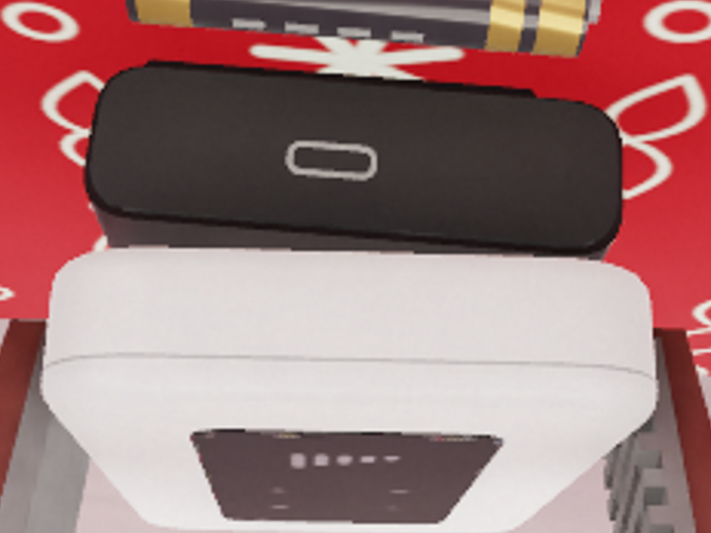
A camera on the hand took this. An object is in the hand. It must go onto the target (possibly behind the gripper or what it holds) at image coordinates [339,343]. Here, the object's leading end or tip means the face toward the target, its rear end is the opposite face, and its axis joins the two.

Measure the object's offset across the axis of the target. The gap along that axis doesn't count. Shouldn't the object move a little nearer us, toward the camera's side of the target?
No

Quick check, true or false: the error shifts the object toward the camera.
True

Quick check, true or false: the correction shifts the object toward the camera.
False

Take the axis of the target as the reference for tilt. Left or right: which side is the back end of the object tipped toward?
Right
